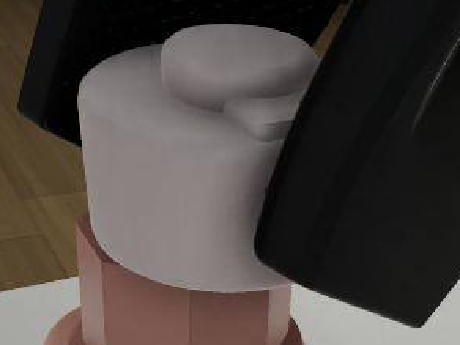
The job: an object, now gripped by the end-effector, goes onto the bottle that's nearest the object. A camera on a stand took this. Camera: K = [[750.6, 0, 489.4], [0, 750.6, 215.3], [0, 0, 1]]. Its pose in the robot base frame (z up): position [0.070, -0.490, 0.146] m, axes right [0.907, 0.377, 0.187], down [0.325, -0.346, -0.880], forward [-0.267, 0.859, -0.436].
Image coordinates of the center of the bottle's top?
[189, 222]

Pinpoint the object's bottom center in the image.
[236, 222]

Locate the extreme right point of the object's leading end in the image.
[365, 221]

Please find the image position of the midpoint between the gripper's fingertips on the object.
[212, 216]

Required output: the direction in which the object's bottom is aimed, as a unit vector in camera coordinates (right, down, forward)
[-0.16, 0.86, 0.48]

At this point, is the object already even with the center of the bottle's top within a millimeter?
yes

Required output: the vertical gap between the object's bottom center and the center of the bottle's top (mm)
1.0 mm

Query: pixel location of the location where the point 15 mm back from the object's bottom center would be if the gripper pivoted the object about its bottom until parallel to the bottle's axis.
[243, 75]

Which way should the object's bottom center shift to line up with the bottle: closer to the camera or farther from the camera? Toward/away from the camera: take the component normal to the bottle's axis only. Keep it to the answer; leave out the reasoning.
farther

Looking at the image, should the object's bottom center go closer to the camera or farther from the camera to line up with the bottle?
farther

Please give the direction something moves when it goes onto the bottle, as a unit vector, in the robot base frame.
[0.00, 0.00, -1.00]

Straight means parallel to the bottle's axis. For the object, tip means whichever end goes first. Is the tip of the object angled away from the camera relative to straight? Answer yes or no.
yes

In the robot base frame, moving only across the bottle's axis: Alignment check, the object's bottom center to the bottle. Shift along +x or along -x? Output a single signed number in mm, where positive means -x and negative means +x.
4.3

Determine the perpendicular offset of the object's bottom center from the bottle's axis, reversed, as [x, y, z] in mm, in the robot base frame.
[-4.3, -1.7, 0.0]

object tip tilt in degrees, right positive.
2

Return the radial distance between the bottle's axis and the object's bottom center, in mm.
4.6 mm
